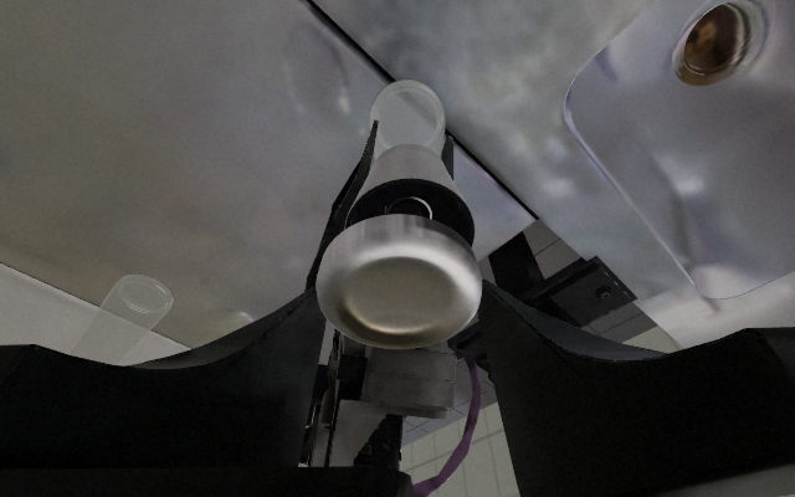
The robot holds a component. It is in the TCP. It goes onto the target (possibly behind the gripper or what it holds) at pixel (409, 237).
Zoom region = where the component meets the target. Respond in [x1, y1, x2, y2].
[250, 100, 490, 340]
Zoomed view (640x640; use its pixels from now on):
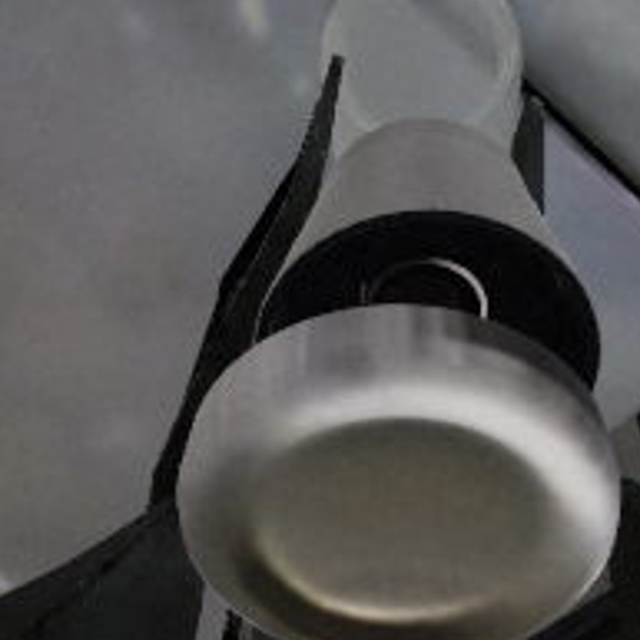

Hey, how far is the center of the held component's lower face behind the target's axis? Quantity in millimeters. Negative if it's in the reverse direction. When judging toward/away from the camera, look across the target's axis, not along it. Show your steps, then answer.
Leading end at (398, 479), target at (427, 365)
Gap along the axis ≈ 29.3 mm
Pushed straight on, it lands at (400, 368)
Its miss has a component of 2.6 px away from the viewer
Scale that way ≈ 4.52 px/mm
Offset = 2.6 / 4.52 = 0.6 mm
Answer: 0.6
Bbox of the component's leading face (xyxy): [187, 304, 609, 611]
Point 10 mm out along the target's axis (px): (427, 399)
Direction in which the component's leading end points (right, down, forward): [0.00, -0.63, 0.78]
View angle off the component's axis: 44°
